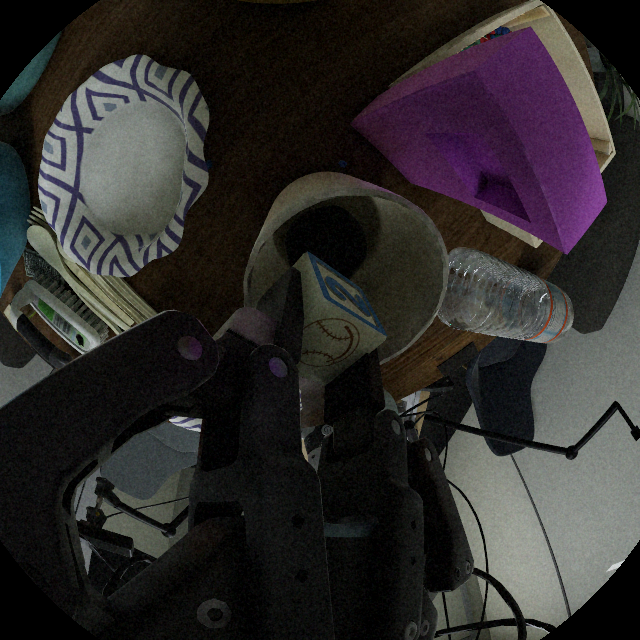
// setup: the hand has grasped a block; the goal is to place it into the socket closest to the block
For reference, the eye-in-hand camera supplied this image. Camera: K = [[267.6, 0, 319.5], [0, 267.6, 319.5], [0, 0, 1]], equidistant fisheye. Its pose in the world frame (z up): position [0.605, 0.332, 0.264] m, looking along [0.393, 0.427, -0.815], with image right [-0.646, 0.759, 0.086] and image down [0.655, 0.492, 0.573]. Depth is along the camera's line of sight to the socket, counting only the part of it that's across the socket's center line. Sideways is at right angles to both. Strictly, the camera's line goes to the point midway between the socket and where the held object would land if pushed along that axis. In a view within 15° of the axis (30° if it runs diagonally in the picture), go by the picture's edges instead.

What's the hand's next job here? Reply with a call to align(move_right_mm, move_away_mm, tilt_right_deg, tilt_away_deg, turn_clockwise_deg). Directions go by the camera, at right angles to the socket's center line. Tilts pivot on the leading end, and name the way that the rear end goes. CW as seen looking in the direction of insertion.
align(3.0, 6.8, 0, -1, -8)
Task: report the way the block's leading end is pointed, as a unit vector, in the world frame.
[-1.00, 0.00, 0.01]
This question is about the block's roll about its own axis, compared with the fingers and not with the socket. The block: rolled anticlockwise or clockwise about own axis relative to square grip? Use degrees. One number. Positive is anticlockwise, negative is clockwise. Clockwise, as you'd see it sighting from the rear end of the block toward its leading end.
-8
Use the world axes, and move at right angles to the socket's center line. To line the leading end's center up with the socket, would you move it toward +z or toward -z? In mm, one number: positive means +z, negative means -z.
-5
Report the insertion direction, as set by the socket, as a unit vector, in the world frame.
[-1.00, 0.00, 0.00]
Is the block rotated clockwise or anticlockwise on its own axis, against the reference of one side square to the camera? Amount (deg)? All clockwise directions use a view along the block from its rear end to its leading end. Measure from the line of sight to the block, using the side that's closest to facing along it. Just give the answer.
36 degrees clockwise
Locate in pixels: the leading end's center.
(346, 292)
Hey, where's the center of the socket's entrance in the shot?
(477, 172)
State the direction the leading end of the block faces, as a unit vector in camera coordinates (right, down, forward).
[0.64, -0.65, -0.40]
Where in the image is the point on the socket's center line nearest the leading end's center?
(356, 294)
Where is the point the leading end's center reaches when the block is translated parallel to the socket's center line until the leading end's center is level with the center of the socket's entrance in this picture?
(476, 160)
